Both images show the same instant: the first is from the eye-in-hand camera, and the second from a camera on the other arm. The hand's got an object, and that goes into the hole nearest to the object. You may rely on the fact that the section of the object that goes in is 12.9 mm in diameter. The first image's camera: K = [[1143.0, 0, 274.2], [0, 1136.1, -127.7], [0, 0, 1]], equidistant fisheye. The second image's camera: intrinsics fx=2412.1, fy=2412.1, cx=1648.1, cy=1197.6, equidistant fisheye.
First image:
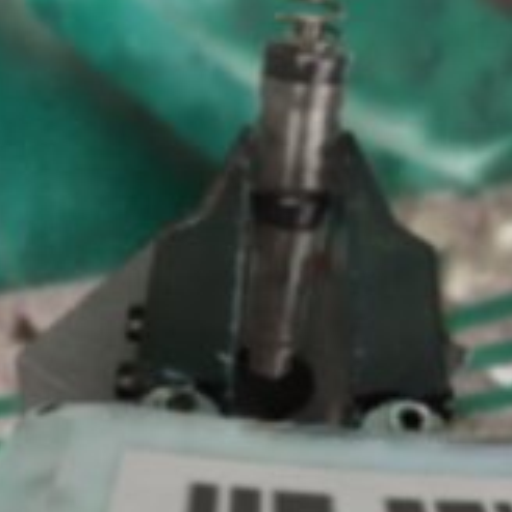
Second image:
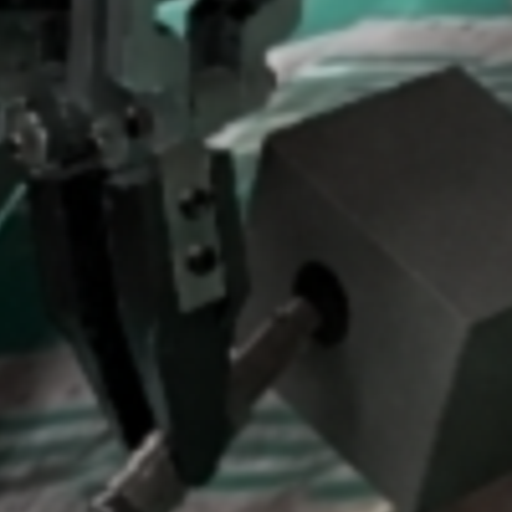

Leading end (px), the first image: (269, 368)
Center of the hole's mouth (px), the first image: (264, 380)
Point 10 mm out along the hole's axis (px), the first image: (270, 343)
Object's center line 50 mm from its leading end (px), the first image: (302, 84)
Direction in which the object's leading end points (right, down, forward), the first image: [-0.11, 0.99, 0.03]
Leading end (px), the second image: (307, 310)
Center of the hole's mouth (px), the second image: (321, 304)
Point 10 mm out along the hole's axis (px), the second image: (280, 322)
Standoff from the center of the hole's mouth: 3.3 mm
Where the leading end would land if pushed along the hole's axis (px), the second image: (320, 304)
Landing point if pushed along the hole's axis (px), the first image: (267, 380)

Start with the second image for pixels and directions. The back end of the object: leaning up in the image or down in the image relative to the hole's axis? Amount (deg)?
Down, 22°

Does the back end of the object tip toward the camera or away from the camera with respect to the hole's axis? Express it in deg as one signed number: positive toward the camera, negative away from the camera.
-9

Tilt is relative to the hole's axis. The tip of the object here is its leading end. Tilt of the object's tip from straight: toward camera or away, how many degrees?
Toward, 9°
